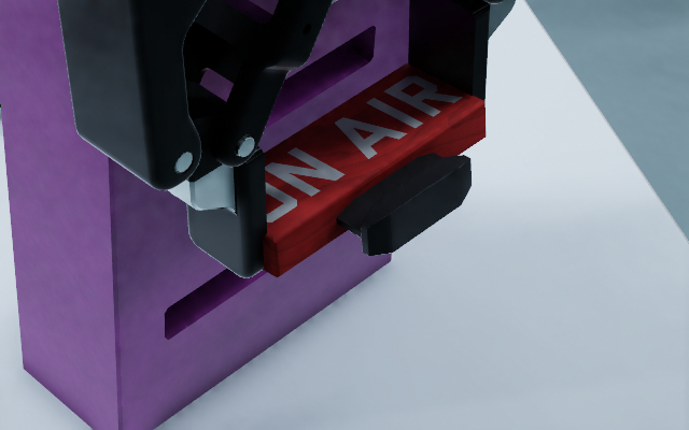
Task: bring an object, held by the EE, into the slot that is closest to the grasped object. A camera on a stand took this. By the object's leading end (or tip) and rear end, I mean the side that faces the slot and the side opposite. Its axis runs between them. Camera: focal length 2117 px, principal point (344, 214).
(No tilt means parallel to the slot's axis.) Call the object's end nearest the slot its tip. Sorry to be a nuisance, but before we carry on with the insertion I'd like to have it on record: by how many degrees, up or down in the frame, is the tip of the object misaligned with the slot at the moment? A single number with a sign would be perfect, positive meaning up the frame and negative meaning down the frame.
-6°
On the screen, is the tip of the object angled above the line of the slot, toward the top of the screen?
No
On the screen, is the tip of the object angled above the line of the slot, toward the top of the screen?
No
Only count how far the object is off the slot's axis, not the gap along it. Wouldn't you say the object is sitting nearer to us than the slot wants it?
Yes
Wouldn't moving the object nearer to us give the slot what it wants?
No
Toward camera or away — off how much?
4.6 mm toward the camera.
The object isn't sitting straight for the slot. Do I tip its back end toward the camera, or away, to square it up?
Away
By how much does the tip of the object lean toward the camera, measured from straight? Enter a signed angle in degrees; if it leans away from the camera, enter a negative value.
-8°
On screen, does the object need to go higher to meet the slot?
Yes
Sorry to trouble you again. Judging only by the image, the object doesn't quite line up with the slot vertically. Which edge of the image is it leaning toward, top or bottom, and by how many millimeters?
Bottom, 2.9 mm
